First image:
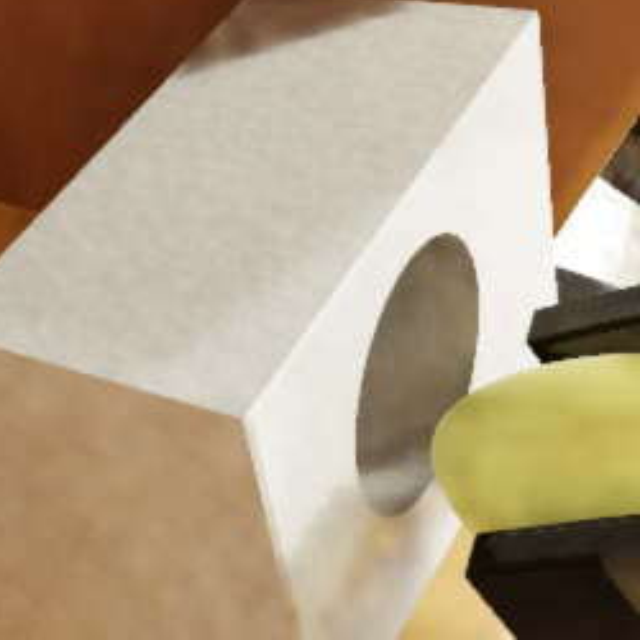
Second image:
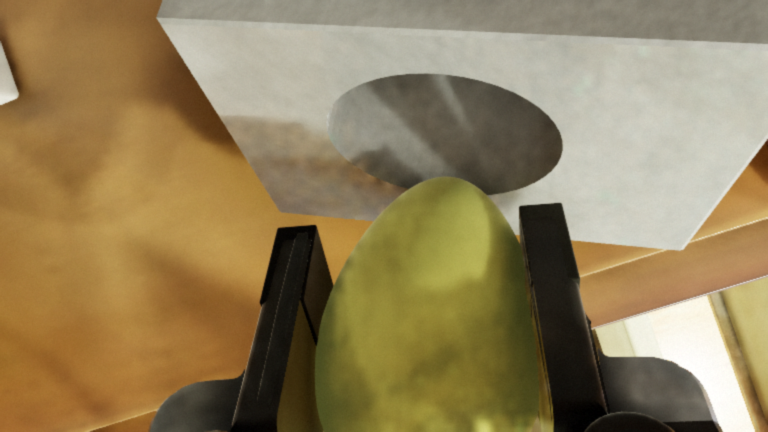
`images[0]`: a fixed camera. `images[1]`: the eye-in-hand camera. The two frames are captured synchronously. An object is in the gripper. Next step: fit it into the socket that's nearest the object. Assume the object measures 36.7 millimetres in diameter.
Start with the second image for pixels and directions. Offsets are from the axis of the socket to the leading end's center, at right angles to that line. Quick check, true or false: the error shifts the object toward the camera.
False
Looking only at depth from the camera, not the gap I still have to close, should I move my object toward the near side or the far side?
Toward the near side.
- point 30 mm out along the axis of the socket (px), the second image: x=416, y=321
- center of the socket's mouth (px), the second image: x=441, y=144
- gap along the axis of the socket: 0 mm
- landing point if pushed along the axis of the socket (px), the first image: x=434, y=438
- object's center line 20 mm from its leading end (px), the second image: x=438, y=286
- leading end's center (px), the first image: x=435, y=439
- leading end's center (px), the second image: x=451, y=181
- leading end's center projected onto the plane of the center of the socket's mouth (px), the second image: x=451, y=180
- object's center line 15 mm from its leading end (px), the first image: x=545, y=468
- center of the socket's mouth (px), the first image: x=421, y=376
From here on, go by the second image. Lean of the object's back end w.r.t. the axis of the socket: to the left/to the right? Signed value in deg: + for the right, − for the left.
1
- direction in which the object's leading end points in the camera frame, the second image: [0.15, -0.91, 0.39]
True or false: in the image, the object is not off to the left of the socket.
True
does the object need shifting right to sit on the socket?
no
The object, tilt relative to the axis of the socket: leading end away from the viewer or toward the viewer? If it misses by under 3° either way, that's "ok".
ok
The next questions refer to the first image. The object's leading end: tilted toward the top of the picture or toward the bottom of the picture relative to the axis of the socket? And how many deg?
0°
